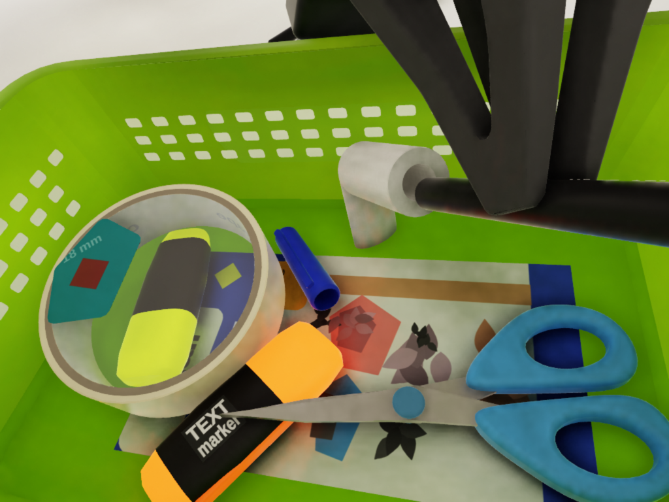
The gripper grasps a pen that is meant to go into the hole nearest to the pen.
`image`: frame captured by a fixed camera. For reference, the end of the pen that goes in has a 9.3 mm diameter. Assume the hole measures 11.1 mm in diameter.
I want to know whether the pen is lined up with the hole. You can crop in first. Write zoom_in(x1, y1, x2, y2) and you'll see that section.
zoom_in(380, 140, 500, 260)
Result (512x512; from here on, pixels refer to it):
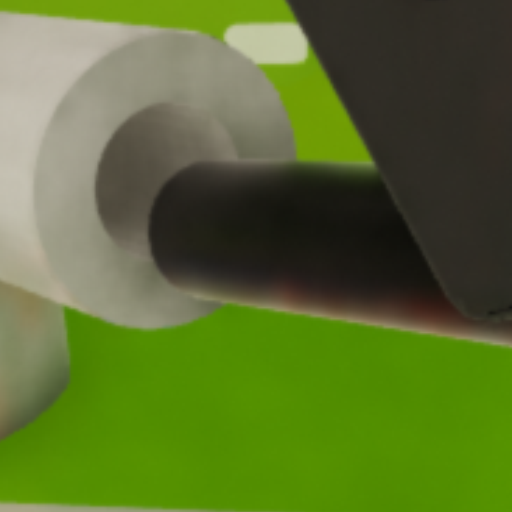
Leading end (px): (205, 228)
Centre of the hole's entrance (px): (167, 182)
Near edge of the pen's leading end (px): (144, 213)
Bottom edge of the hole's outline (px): (145, 261)
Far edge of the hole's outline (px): (235, 200)
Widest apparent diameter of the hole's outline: 164 px
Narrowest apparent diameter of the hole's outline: 141 px
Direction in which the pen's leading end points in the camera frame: [-0.29, -0.15, 0.94]
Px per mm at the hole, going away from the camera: 12.7
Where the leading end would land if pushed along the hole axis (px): (169, 218)
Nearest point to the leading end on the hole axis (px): (203, 191)
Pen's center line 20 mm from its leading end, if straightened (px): (376, 275)
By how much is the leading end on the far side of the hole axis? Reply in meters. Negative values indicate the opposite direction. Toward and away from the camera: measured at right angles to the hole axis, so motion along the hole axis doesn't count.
0.001
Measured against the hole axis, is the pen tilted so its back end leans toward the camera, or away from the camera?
Toward
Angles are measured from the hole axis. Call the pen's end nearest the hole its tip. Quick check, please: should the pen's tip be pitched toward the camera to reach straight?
Yes
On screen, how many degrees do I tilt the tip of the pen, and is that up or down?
5°, up
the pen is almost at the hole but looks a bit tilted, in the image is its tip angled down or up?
its tip is angled down.
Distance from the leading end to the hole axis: 0.003 m
